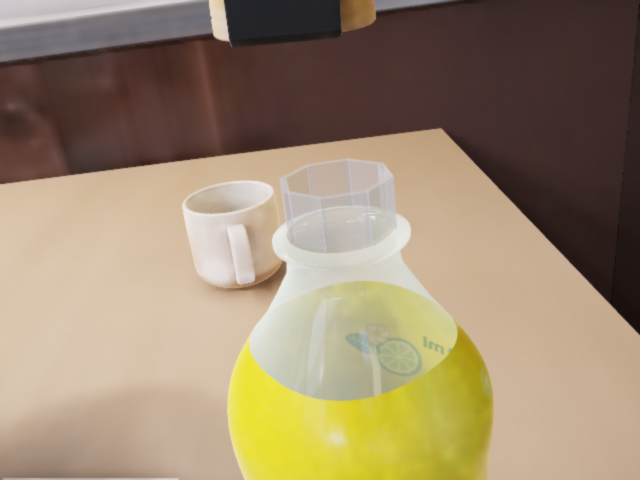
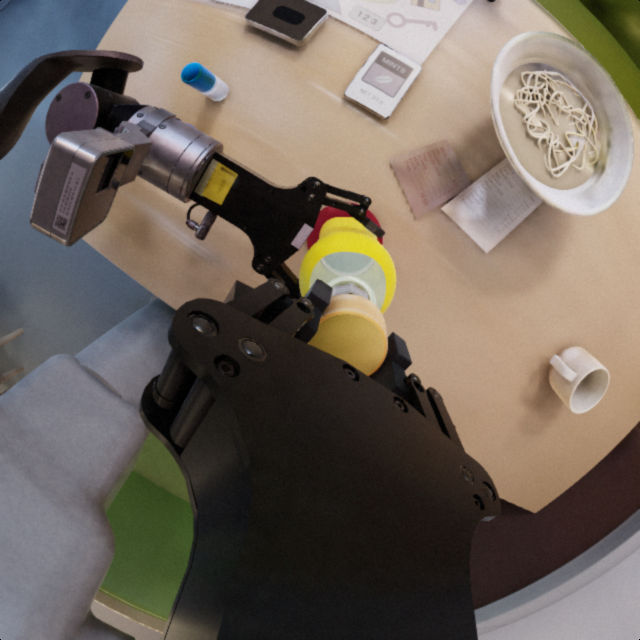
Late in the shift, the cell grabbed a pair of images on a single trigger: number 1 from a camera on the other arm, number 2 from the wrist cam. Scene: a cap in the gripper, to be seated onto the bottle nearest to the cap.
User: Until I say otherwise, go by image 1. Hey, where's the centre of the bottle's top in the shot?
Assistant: (335, 177)

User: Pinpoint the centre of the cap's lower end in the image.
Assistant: (295, 28)

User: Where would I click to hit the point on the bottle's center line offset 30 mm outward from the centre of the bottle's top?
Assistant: (320, 37)

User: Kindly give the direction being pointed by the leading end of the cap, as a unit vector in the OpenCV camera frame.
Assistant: [0.09, 0.90, 0.42]

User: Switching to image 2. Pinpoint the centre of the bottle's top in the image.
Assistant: (347, 313)

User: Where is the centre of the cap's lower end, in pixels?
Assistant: (347, 329)

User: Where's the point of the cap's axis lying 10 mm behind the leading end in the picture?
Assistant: (346, 341)

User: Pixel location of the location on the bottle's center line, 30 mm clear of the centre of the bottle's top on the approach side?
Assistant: (346, 340)

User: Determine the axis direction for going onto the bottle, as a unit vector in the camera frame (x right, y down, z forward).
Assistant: [0.09, -0.39, 0.92]

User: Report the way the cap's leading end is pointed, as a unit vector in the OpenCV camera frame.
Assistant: [0.09, -0.40, 0.91]

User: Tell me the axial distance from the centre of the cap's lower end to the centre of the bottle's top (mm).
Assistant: 32.6

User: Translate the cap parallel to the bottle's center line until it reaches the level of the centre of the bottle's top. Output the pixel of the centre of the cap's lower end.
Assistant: (347, 302)

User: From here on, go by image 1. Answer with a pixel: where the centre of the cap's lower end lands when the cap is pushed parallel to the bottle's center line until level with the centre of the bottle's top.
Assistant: (314, 185)

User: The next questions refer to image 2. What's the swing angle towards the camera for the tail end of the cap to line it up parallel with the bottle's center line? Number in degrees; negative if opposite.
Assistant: 1

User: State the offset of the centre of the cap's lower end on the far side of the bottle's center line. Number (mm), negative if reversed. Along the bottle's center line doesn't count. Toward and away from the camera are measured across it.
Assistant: -6.1
